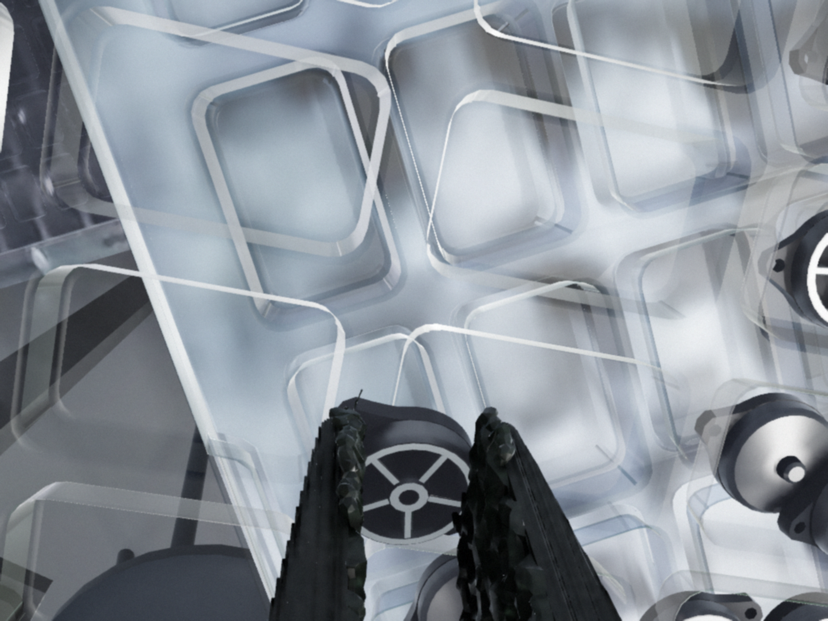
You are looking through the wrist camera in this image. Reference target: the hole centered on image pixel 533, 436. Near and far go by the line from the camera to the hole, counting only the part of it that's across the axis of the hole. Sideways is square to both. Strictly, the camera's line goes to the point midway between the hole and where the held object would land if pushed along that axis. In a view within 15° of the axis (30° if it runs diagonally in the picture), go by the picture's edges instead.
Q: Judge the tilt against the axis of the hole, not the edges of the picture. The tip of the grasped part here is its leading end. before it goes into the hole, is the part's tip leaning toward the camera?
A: yes

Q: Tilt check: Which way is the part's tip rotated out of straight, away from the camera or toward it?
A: The tip is rotated 18.6° toward the camera.

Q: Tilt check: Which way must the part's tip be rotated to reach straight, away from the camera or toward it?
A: The tip must be rotated 18.6° away from the camera.

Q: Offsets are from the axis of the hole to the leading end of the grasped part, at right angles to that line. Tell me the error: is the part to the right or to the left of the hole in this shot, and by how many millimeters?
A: To the left, 18.0 millimeters

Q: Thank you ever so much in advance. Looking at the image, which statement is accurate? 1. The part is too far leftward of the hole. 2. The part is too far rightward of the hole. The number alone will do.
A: 1
